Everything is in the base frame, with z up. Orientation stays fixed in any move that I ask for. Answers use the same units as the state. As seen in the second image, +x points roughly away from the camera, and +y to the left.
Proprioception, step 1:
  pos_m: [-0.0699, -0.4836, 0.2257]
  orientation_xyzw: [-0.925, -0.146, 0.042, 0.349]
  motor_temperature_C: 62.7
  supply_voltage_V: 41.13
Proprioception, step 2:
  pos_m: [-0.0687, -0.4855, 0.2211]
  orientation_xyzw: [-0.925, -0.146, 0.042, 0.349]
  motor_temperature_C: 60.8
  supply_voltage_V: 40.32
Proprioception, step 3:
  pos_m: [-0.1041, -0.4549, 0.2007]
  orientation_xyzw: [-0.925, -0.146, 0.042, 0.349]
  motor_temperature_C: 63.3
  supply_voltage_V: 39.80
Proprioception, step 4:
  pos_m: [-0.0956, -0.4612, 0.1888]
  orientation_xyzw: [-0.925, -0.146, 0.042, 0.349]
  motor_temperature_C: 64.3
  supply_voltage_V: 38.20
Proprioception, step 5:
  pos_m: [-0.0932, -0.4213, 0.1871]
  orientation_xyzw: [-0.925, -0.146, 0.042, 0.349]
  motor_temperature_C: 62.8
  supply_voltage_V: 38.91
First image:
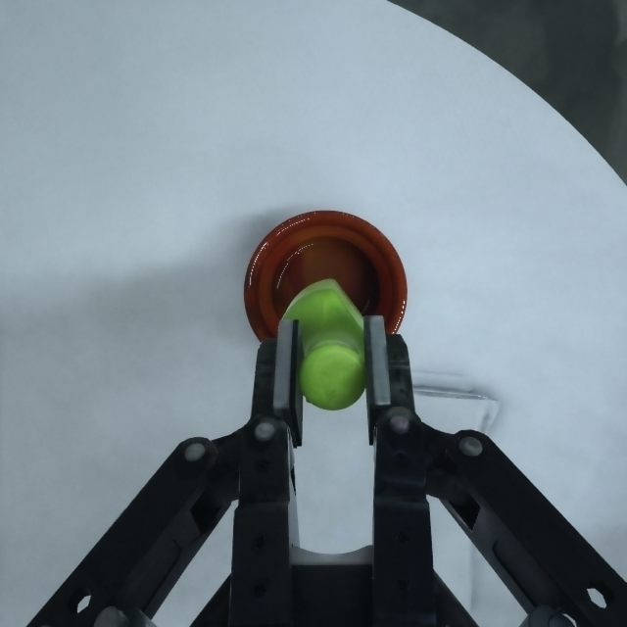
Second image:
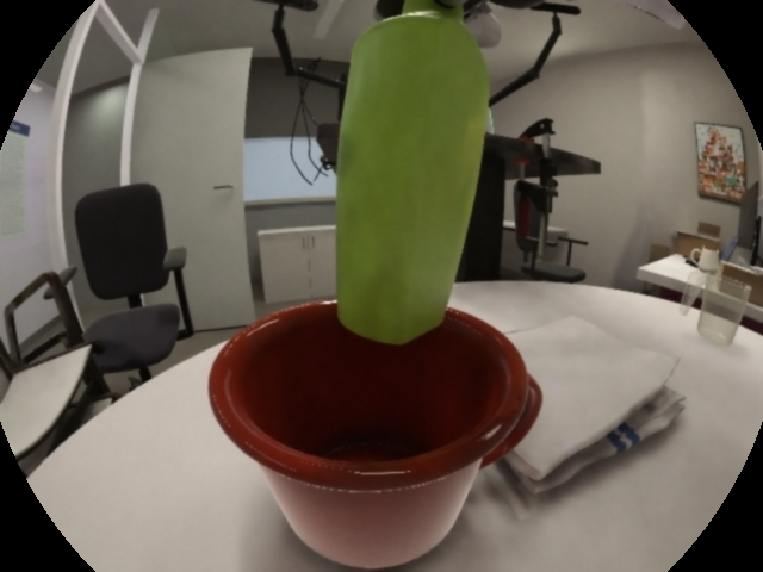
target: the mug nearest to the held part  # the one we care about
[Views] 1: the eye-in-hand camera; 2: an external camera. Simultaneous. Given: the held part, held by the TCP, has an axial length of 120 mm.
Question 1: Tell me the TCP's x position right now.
-0.0932

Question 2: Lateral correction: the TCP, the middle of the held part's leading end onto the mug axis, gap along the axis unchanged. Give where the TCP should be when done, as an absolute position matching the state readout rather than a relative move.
[-0.0990, -0.4140, 0.1871]
